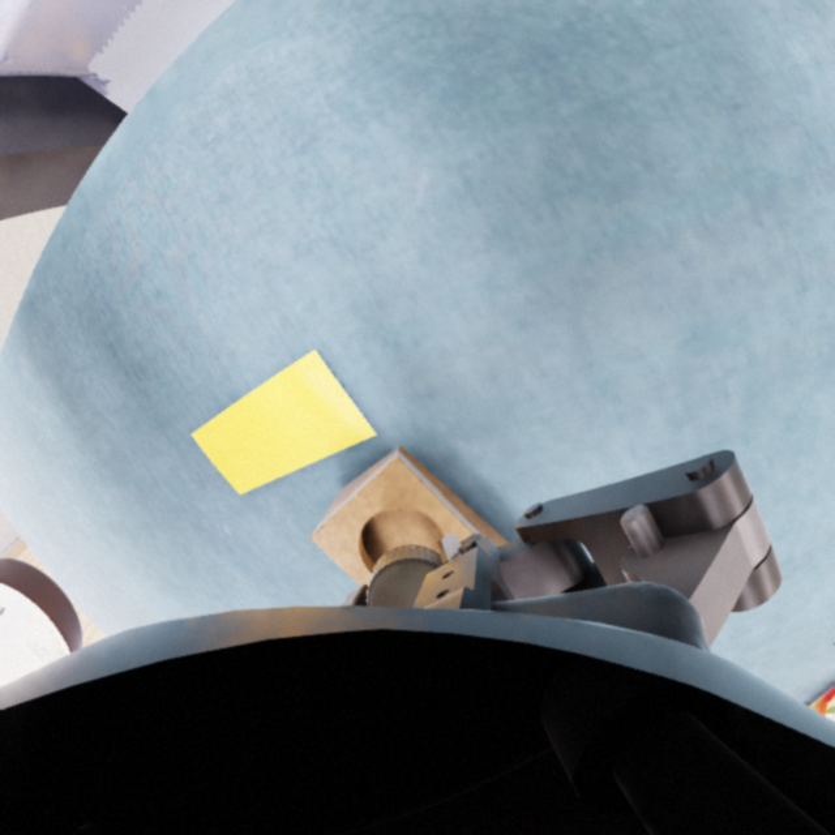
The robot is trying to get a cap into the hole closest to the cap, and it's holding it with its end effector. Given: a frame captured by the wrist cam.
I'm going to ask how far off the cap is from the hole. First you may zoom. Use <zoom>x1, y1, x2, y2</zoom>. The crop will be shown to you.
<zoom>330, 470, 530, 670</zoom>
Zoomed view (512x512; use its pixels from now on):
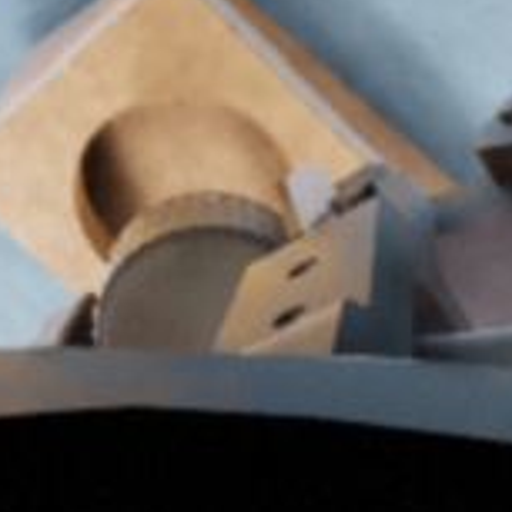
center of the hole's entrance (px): (185, 199)
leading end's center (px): (214, 295)
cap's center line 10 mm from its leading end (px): (215, 318)
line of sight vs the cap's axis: 17 degrees
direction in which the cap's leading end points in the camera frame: [-0.02, 0.09, 1.00]
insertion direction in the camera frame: [-0.02, -0.07, 1.00]
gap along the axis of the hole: 0.0273 m
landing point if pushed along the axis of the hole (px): (212, 221)
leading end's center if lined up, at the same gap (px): (182, 270)
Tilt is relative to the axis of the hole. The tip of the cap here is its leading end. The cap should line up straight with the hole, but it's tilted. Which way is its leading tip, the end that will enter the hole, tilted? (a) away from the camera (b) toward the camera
a
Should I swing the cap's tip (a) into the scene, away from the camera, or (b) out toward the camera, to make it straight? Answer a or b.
b
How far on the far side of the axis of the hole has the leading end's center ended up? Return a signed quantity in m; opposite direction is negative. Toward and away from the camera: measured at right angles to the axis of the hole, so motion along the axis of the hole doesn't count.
0.0038
